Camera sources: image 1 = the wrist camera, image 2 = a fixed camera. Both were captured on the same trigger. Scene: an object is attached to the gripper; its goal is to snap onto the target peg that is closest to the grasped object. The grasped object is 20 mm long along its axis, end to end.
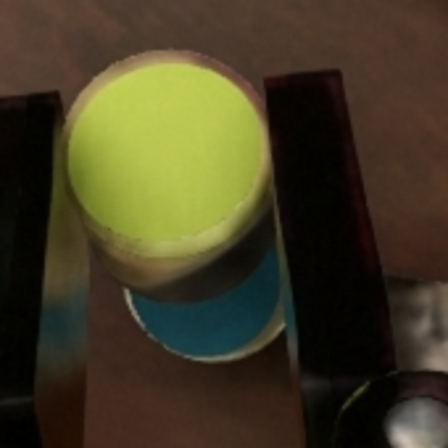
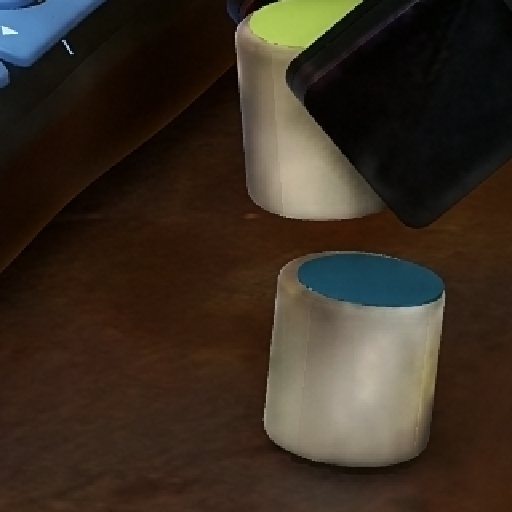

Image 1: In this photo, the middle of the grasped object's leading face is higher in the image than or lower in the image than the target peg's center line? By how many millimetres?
higher, 4.7 mm

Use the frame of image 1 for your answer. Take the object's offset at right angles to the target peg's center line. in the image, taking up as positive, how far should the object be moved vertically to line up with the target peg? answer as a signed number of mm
-4.7 mm

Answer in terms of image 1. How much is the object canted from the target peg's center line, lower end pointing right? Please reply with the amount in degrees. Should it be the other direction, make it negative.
1

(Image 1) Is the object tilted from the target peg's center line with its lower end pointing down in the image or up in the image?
down

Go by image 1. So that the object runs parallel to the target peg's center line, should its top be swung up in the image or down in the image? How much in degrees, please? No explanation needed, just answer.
down, 10°
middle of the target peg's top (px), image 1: [210, 268]
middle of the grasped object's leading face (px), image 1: [181, 210]
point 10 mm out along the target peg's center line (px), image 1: [207, 261]
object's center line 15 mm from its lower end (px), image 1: [169, 164]
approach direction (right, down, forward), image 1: [0.04, 0.14, 0.99]
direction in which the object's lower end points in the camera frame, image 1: [0.06, 0.31, 0.95]
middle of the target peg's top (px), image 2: [362, 276]
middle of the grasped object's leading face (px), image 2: [333, 189]
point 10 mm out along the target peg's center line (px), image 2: [371, 189]
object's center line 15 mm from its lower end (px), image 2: [324, 59]
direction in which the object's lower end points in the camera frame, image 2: [0.08, 0.94, 0.34]
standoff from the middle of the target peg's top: 10.7 mm
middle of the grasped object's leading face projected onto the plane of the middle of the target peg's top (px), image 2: [324, 283]
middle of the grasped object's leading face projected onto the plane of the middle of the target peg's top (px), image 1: [187, 221]

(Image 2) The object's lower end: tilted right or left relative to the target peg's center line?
right

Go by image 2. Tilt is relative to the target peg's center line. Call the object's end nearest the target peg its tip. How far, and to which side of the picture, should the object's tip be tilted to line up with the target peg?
9° to the left
